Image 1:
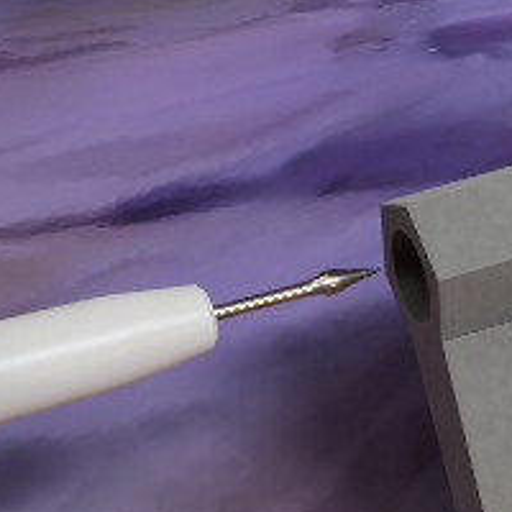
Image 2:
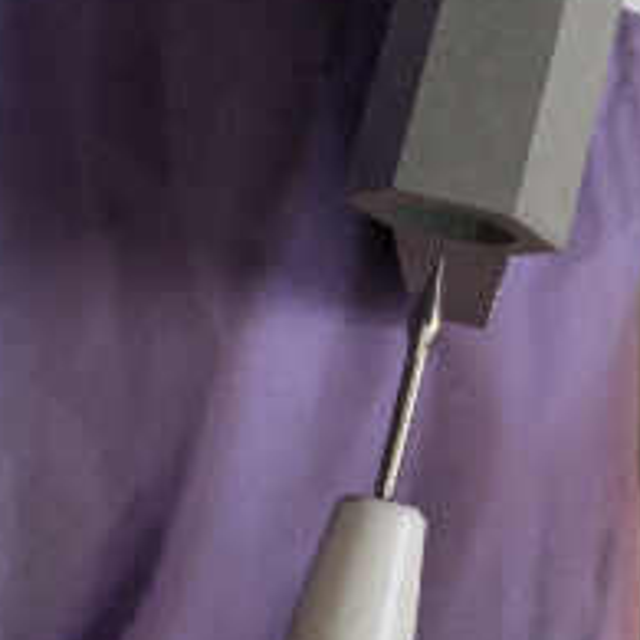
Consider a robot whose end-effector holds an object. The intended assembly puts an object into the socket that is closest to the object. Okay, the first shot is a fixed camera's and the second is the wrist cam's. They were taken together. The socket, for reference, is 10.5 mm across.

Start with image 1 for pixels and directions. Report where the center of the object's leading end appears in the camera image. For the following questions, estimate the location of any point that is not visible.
(380, 268)
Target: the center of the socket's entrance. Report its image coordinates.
(410, 276)
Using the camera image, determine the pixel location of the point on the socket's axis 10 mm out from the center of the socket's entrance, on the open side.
(324, 302)
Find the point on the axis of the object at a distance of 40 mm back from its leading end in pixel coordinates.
(18, 367)
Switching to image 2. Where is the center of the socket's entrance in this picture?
(451, 225)
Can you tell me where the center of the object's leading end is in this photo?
(440, 256)
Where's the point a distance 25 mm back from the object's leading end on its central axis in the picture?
(366, 576)
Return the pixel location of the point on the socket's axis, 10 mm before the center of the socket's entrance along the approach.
(421, 345)
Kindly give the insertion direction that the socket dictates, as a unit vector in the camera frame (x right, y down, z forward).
[0.24, -0.95, 0.20]
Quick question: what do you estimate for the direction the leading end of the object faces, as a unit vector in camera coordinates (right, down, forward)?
[0.22, -0.95, 0.22]
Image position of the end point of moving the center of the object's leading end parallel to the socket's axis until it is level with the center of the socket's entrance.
(449, 220)
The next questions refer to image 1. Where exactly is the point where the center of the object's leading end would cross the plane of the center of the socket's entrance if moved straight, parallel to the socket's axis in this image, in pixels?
(406, 261)
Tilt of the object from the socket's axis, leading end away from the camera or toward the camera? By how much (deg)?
Away, 1°
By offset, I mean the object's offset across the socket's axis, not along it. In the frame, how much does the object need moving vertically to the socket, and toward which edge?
2 mm, toward the bottom edge
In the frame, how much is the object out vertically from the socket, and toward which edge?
2 mm, toward the top edge
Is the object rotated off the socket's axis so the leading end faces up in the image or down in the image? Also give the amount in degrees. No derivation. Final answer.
Down, 1°
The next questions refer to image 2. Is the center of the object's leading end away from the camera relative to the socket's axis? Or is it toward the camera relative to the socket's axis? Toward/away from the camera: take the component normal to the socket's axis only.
Toward
